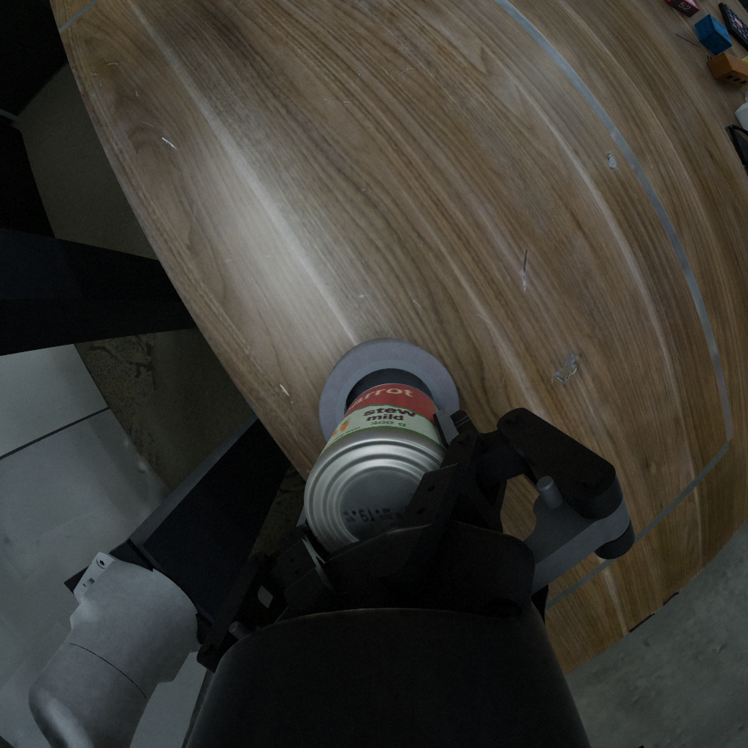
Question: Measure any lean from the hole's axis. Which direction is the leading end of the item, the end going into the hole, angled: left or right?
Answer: right
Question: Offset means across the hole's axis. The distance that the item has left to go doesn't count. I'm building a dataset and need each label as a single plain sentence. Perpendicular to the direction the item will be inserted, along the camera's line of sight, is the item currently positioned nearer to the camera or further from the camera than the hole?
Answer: It is positioned further from the camera.
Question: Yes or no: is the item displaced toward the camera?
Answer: No
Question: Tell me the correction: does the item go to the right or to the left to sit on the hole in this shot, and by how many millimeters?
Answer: To the right, 1.4 millimeters
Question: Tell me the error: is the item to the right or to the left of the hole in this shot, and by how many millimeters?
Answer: To the left, 1.4 millimeters
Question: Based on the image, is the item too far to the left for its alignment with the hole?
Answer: Yes
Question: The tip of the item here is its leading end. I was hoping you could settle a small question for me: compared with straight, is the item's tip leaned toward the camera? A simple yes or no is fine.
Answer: No
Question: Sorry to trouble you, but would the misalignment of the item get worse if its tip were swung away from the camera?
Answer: Yes
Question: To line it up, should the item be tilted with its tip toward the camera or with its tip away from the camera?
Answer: Tilt it 2.3° with its tip toward the camera.
